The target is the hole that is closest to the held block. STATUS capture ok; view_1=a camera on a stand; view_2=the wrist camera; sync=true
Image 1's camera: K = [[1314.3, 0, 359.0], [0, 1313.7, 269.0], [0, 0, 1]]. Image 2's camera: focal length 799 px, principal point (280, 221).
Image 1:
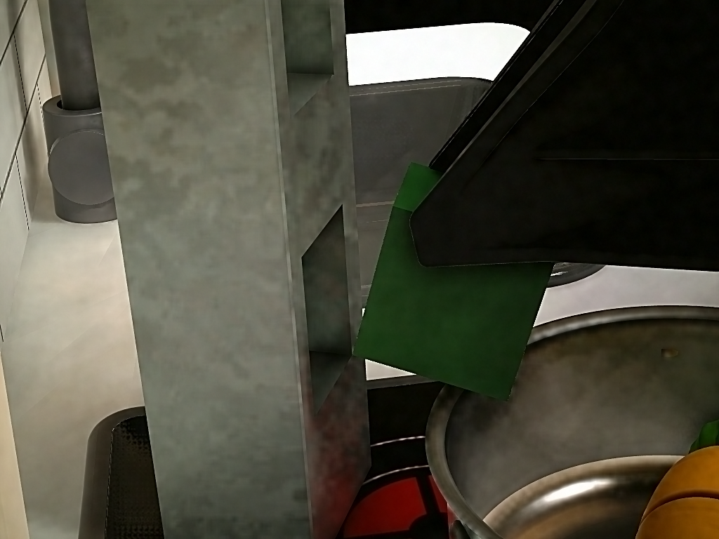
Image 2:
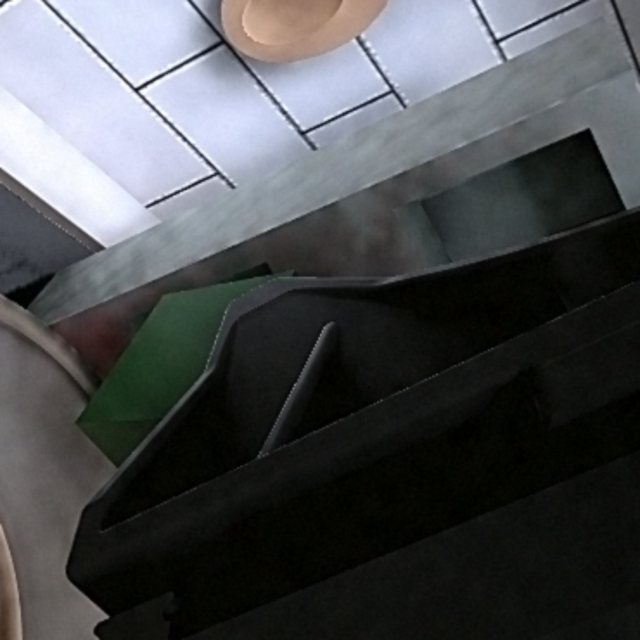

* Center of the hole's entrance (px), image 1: (328, 309)
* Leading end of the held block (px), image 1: (381, 257)
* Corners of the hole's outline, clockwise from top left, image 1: (342, 203), (352, 354), (314, 417), (301, 257)
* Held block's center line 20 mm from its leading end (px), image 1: (465, 282)
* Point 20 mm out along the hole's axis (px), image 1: (406, 316)
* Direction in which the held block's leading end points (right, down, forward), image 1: [-0.96, -0.28, 0.06]
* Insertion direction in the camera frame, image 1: [-0.96, -0.08, 0.28]
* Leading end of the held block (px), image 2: (257, 326)
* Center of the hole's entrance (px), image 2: (226, 340)
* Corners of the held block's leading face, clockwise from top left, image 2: (163, 294), (295, 269), (358, 360), (226, 373)
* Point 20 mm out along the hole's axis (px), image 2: (203, 391)
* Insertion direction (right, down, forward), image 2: [0.21, -0.47, 0.86]
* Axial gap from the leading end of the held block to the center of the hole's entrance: 17.4 mm
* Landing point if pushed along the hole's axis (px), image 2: (274, 284)
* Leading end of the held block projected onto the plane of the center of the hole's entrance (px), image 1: (310, 251)
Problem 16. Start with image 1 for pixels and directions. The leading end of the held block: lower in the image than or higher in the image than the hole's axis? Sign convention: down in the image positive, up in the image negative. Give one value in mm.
-13.5
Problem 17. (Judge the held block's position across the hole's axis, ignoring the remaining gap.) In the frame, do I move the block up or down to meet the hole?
down
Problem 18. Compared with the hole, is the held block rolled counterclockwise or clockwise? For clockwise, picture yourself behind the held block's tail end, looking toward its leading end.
Clockwise
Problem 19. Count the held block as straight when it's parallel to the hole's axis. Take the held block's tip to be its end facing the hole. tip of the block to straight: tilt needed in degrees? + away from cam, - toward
+13°
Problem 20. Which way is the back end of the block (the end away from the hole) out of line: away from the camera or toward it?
Away from the camera
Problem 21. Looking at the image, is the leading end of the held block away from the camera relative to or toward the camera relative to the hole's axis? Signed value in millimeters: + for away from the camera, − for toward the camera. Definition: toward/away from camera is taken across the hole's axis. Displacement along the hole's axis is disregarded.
-17.9
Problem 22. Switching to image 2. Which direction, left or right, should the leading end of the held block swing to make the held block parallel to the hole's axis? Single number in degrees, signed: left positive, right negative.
6
